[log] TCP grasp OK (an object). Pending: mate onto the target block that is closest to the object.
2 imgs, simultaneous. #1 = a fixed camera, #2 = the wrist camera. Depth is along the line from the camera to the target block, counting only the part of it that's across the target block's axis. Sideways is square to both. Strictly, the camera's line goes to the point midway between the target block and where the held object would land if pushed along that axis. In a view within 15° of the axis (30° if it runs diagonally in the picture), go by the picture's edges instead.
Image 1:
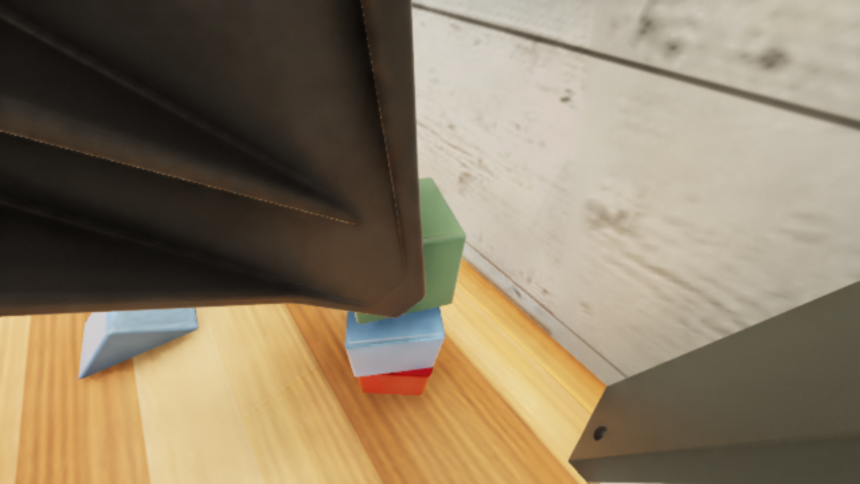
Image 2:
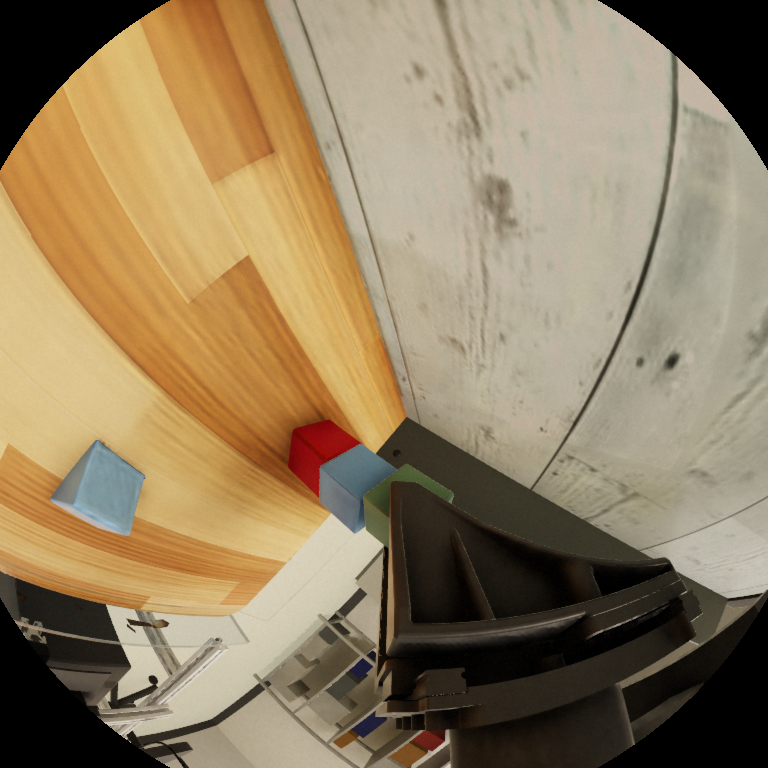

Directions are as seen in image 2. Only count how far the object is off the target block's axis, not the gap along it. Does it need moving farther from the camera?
Yes.

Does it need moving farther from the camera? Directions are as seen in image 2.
Yes.

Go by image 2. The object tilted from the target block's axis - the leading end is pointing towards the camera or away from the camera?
Away

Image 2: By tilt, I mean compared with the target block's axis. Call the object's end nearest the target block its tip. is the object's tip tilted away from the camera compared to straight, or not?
yes

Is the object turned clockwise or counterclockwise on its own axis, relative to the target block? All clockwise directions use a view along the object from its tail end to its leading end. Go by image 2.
Counterclockwise

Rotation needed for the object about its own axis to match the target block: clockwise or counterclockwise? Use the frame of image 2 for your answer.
Clockwise

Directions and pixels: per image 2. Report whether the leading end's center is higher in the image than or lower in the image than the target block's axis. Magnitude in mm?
Higher, 5 mm

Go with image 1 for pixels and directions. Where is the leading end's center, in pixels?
[398, 278]

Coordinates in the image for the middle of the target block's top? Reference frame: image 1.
[394, 297]

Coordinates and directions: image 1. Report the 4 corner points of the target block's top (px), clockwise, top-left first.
[350, 263], [431, 260], [446, 337], [343, 347]

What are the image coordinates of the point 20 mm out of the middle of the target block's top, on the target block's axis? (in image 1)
[395, 258]

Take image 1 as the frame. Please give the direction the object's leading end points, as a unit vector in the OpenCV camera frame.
[-0.06, 0.74, 0.67]

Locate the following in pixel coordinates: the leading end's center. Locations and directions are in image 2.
[385, 497]

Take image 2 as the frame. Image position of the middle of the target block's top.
[378, 504]

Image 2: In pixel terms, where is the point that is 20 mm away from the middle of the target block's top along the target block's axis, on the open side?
[408, 527]

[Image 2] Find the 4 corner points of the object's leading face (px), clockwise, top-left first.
[362, 495], [406, 461], [403, 498], [364, 530]

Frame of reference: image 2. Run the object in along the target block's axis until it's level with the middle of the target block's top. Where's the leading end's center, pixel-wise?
[382, 495]

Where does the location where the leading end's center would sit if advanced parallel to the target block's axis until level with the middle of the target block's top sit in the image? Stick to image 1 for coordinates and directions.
[398, 281]

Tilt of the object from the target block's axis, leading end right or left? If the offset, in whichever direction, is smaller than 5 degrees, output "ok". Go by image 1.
ok

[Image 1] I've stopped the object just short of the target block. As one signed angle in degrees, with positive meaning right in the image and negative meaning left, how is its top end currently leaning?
-4°

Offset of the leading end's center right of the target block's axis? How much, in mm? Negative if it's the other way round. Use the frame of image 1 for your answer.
1

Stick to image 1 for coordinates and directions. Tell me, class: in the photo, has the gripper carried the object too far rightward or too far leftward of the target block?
It has carried it too far rightward.
